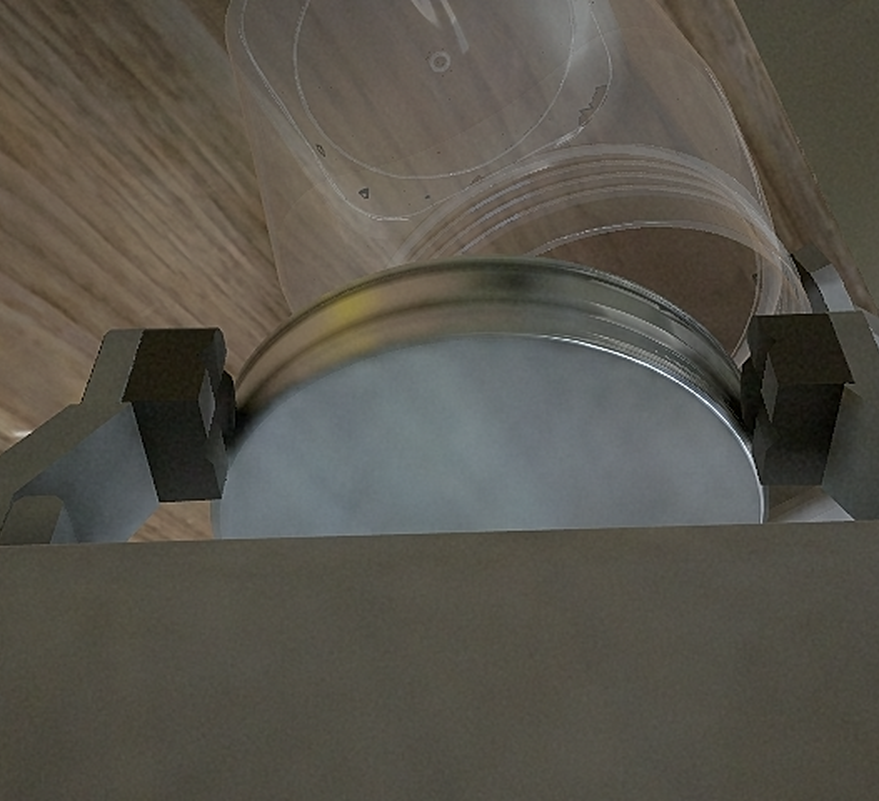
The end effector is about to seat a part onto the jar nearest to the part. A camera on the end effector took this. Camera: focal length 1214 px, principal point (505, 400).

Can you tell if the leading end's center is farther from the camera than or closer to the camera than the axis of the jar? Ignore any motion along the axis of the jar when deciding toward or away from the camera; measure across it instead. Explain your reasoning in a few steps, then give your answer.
Leading end at (489, 465), jar at (605, 408)
Gap along the axis ≈ 10.6 mm
Pushed straight on, it lands at (473, 420)
Its miss has a component of 40.1 px closer to the camera
Scale that way ≈ 4.14 px/mm
Offset = 40.1 / 4.14 = 9.7 mm
So: closer

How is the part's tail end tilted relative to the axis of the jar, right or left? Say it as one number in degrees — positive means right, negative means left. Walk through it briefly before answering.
Leading end at (489, 465)
10 mm back along its center line: (490, 514)
If it were straight, that would be at (506, 512)
The difference has a component of 15.2 px left
At about 6.6 px/mm, that's 15.2 / 6.6 = 2.3 mm
Its tail end leans asin(2.3 / 10) = 13° that way, so its leading end points right
So: -13

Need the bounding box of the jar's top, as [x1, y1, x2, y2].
[382, 218, 816, 560]

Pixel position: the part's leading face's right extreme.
(754, 404)

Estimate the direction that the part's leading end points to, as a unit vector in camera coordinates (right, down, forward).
[-0.02, -0.69, 0.72]

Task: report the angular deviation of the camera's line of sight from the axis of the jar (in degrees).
48°

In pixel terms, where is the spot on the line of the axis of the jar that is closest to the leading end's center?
(626, 452)

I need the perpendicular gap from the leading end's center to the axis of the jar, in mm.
23.1 mm
